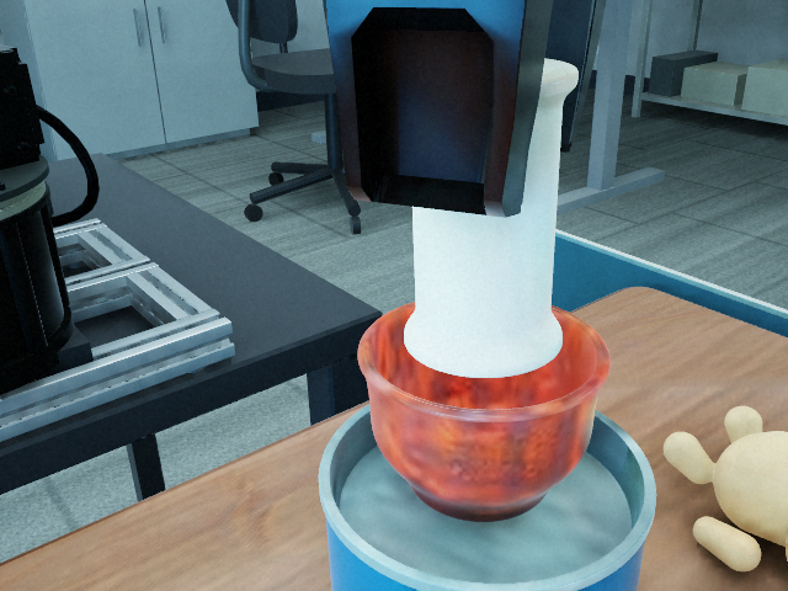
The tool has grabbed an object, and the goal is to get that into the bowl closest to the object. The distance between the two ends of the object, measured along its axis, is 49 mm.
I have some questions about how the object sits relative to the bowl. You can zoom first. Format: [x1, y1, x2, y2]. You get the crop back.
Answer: [340, 150, 720, 530]
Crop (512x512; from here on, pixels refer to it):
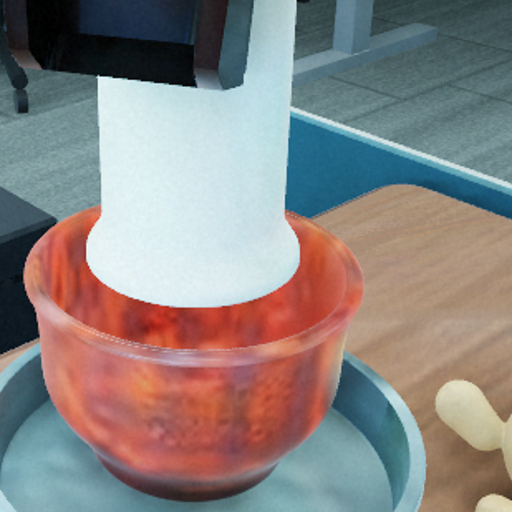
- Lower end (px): [191, 253]
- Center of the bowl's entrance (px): [191, 262]
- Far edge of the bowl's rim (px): [193, 196]
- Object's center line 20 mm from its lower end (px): [193, 118]
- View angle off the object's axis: 61.8 degrees
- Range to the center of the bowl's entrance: 14.9 cm
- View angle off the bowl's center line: 60.9 degrees
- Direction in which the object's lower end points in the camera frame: [0.04, 0.91, 0.42]
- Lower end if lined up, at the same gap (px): [191, 251]
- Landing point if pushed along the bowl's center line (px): [191, 265]

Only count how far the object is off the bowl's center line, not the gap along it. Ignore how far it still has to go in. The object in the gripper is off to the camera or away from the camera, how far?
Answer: To the camera, 0.8 mm.

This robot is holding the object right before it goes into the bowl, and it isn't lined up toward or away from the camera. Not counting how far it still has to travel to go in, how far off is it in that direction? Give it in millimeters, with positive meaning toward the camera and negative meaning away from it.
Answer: +0.8 mm
